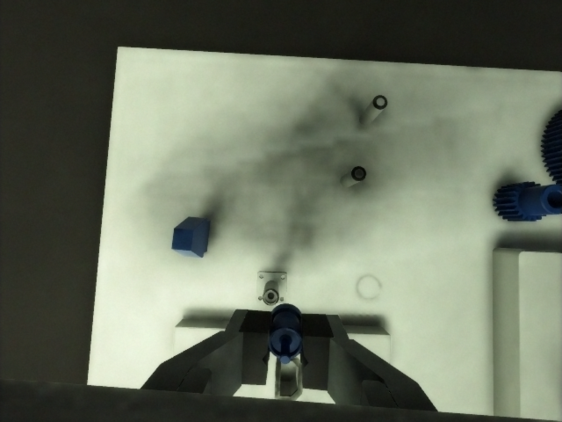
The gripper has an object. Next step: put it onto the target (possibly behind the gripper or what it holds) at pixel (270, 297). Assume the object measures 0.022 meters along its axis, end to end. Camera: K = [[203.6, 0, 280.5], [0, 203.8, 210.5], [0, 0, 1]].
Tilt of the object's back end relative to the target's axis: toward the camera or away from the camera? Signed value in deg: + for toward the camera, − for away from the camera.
-9
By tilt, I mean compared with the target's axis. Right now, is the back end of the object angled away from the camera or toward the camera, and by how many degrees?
Away from the camera, 9 degrees
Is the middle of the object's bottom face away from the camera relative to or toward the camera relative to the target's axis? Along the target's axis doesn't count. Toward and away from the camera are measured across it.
away
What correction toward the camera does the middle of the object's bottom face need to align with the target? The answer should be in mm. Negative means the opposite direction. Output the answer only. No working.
5
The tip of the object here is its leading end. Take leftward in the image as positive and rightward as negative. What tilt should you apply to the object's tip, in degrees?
4°
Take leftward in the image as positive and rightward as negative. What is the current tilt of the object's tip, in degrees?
-4°
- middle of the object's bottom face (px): (286, 318)
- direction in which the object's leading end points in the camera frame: [0.05, -0.11, 0.99]
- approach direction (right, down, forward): [-0.02, 0.05, 1.00]
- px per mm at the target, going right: 2.0
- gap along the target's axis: 11 mm
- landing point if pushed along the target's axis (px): (285, 307)
